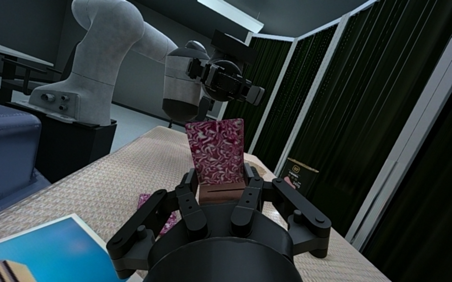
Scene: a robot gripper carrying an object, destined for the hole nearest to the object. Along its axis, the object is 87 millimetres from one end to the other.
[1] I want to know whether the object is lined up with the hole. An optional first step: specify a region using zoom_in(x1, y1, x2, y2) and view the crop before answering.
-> zoom_in(160, 110, 270, 220)
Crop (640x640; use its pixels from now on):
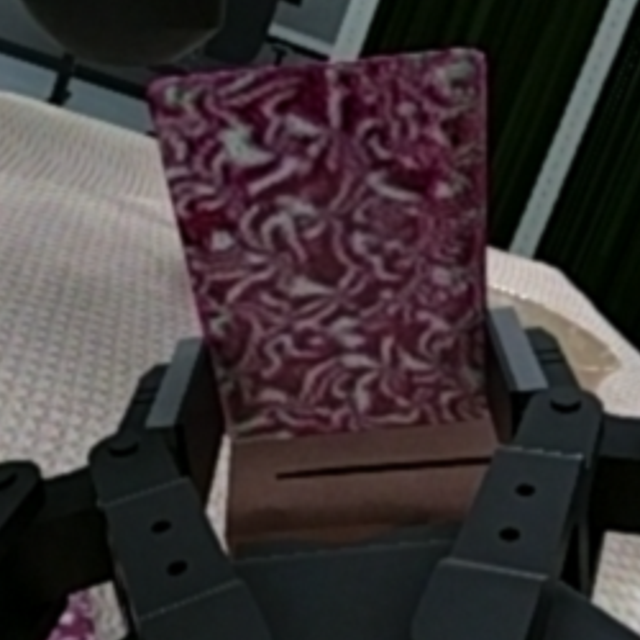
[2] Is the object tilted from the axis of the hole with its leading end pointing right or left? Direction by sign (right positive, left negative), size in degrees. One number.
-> +3
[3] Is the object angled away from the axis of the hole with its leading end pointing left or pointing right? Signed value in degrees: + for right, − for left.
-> +3
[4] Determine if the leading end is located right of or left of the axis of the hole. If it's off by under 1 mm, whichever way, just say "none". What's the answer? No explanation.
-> Left
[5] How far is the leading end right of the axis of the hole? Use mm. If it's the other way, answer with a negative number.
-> -10.1
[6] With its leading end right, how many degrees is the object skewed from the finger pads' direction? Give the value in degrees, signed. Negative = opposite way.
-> 0
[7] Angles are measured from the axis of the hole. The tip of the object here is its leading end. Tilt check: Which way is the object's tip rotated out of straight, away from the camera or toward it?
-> The tip is rotated 8° toward the camera.
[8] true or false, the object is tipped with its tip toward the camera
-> true
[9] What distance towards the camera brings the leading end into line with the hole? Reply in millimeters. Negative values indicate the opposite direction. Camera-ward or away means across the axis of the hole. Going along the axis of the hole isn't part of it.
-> +1.7
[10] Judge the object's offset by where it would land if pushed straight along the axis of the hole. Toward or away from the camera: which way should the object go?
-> Toward the camera
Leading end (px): [358, 430]
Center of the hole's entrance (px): [405, 466]
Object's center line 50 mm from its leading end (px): [336, 244]
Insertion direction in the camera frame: [0.02, 0.77, 0.64]
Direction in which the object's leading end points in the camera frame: [0.07, 0.84, 0.53]
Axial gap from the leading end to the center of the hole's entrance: 11.5 mm
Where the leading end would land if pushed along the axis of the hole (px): [360, 460]
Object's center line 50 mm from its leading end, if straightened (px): [349, 267]
